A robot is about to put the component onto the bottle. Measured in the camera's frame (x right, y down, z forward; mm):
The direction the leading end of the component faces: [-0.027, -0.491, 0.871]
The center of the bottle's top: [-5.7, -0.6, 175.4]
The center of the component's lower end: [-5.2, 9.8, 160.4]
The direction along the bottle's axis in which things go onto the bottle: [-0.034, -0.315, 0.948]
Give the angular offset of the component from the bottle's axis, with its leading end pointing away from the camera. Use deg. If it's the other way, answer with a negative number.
-11

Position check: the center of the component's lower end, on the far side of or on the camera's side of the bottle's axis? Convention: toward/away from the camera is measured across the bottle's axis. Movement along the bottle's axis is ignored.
Far side

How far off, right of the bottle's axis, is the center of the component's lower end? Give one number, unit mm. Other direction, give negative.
0
